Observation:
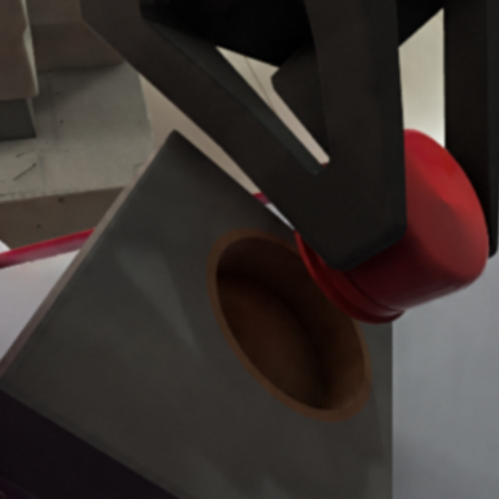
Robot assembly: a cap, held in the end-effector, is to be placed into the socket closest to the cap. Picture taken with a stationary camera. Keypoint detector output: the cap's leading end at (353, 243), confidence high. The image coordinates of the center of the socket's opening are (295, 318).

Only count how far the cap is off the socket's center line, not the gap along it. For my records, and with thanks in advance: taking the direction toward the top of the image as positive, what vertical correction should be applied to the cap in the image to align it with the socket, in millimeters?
-5 mm
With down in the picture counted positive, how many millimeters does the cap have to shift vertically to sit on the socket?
5 mm
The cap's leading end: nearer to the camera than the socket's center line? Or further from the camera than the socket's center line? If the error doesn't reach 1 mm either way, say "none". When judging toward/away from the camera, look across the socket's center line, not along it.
Further
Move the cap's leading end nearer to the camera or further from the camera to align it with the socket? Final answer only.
Nearer
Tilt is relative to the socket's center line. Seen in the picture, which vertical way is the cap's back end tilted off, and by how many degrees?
Down, 10°
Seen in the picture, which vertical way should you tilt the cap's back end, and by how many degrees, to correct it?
Up, 10°
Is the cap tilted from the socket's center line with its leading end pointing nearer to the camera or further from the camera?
Further
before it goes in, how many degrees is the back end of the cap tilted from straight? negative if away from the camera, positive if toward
+11°
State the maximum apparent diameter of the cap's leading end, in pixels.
171
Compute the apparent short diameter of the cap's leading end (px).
99
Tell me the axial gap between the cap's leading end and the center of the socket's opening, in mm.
16
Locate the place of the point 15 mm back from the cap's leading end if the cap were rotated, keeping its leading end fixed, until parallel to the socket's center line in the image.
(413, 196)
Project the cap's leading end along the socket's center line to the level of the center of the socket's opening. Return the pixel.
(296, 289)
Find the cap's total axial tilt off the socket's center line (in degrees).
15
